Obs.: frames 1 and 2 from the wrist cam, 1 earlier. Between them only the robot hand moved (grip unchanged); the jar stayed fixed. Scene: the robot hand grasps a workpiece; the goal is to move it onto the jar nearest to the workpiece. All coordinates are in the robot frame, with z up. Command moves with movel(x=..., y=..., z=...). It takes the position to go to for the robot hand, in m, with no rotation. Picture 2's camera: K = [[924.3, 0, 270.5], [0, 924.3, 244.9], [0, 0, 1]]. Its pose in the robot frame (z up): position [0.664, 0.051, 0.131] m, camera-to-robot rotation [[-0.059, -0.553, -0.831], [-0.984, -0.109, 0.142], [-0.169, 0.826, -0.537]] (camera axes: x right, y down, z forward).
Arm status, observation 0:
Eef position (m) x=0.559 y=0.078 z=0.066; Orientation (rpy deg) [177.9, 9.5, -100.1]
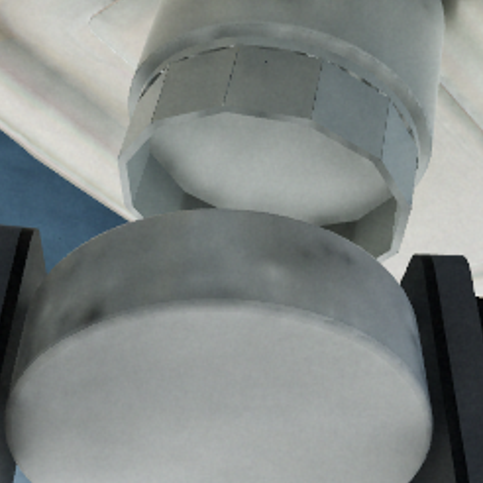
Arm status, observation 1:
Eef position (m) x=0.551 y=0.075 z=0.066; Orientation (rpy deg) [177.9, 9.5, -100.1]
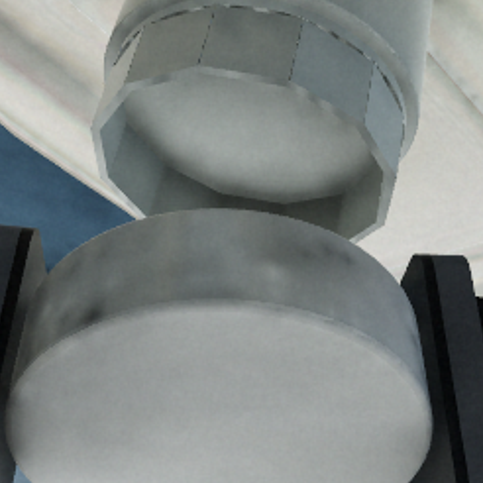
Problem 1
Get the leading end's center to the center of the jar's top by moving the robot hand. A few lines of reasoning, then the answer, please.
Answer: Now at x=0.551 y=0.075 z=0.066
Move by x=0.002 y=0.003 z=-0.028
x: 0.551 + 0.002 = 0.553
y: 0.075 + 0.003 = 0.078
z: 0.066 - 0.028 = 0.038
So: movel(x=0.553, y=0.078, z=0.038)
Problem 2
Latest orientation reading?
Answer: [177.9, 9.5, -100.1]
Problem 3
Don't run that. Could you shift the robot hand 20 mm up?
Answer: movel(x=0.551, y=0.075, z=0.086)
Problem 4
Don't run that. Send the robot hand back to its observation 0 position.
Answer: movel(x=0.559, y=0.078, z=0.066)
